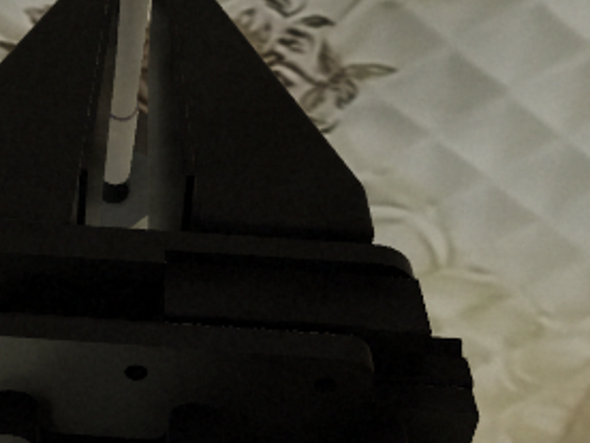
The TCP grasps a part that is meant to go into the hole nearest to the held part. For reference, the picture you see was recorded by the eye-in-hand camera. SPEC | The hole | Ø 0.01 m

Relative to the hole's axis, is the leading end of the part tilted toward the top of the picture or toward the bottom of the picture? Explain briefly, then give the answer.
Leading end at (114, 170)
50 mm back along its center line: (121, 104)
If it were straight, that would be at (117, 125)
The difference has a component of 21.9 px toward the top of the picture
At about 4.12 px/mm, that's 21.9 / 4.12 = 5.3 mm
Its back end leans asin(5.3 / 50) = 6° that way, so its leading end points toward the bottom of the picture
So: Down
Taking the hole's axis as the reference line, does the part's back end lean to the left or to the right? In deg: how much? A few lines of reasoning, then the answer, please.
Leading end at (114, 170)
50 mm back along its center line: (121, 104)
If it were straight, that would be at (117, 125)
The difference has a component of 4.3 px to the right
At about 4.21 px/mm, that's 4.3 / 4.21 = 1.0 mm
Its back end leans asin(1.0 / 50) = 1° that way, so its leading end points to the left
So: Right, 1°
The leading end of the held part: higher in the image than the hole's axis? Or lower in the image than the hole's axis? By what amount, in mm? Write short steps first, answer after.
Leading end at (114, 170), hole at (113, 186)
Gap along the axis ≈ 21.5 mm
Pushed straight in, it lands at (114, 185)
Its miss has a component of 1.2 px toward the top of the picture
Scale that way ≈ 3.43 px/mm
Offset = 1.2 / 3.43 = 0.3 mm
So: Higher, 0.3 mm
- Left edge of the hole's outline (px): (95, 186)
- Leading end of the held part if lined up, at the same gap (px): (114, 171)
